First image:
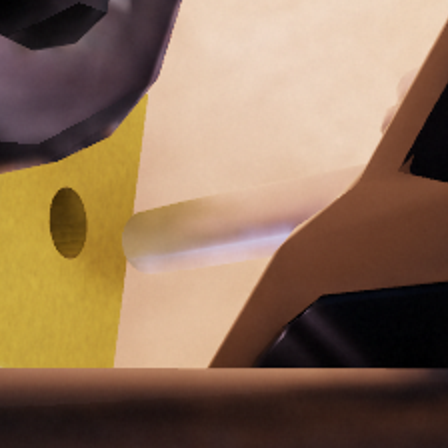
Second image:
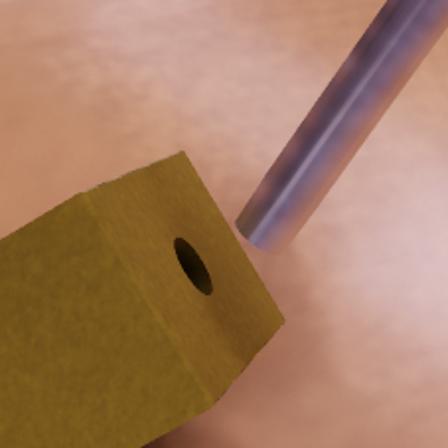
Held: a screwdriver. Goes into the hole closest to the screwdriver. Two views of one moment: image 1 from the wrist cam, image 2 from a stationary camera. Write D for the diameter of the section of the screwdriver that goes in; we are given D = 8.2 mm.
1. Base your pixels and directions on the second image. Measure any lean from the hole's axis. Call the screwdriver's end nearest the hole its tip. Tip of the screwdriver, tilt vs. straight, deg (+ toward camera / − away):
-6°
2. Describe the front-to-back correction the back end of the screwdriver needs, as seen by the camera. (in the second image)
Leaning away from the camera
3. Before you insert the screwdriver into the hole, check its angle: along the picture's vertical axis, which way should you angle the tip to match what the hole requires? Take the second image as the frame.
Up
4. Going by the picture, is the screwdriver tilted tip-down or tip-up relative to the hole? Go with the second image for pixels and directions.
tip-down
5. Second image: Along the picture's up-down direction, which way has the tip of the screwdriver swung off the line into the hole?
Downward
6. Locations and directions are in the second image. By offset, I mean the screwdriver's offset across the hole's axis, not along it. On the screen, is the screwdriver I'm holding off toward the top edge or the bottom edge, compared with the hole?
bottom
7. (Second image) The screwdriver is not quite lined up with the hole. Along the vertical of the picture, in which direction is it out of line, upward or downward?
Downward
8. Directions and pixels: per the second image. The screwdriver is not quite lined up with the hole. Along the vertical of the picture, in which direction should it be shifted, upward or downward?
Upward
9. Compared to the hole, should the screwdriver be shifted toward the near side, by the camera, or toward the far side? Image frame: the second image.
Toward the far side, 2.8 mm.
